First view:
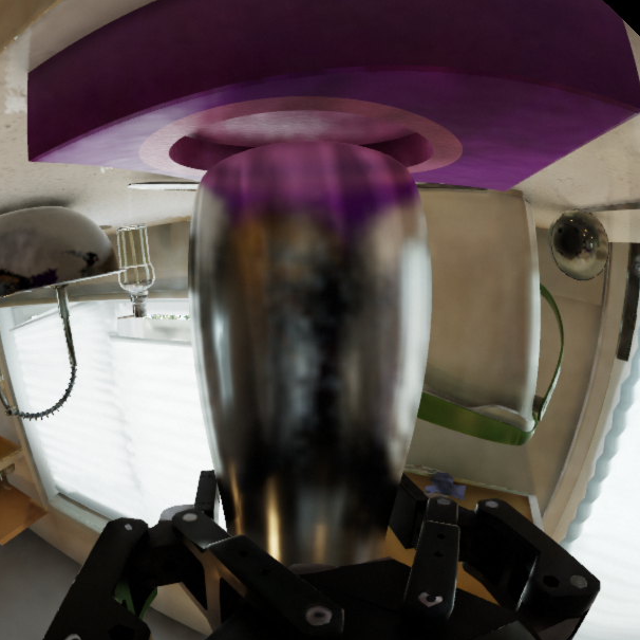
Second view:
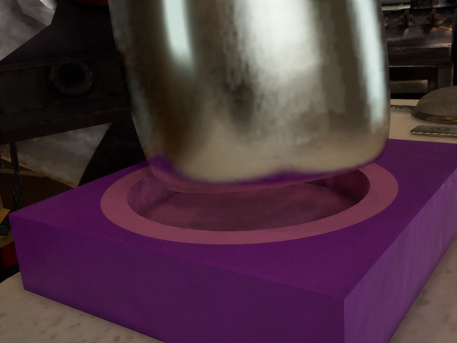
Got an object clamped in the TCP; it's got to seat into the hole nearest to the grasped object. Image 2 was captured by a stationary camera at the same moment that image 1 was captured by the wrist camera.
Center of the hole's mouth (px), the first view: [302, 152]
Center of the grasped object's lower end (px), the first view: [306, 180]
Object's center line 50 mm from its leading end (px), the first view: [314, 314]
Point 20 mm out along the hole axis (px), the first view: [305, 209]
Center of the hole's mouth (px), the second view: [246, 183]
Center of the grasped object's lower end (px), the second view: [270, 168]
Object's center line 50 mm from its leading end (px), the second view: [248, 21]
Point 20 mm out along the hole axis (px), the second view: [242, 130]
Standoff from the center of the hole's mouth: 0.0081 m
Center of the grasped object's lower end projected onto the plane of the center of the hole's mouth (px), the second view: [271, 190]
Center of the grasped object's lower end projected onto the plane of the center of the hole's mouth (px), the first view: [305, 160]

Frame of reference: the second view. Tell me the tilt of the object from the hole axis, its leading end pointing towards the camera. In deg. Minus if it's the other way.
8

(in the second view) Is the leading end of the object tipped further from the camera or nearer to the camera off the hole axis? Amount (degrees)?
Nearer, 8°

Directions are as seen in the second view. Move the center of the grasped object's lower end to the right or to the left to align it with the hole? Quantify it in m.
Left, 0.0088 m

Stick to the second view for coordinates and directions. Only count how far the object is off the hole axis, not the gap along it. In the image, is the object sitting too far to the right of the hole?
Yes

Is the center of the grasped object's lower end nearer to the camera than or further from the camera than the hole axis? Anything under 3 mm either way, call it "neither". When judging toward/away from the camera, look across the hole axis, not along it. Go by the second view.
Nearer

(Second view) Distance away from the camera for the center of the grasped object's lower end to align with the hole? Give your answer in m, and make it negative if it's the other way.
0.0086

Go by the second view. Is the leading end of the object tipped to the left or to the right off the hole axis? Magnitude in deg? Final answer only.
Right, 5°

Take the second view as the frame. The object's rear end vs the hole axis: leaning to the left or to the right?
Left

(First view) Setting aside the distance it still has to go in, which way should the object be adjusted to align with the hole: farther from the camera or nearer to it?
Nearer
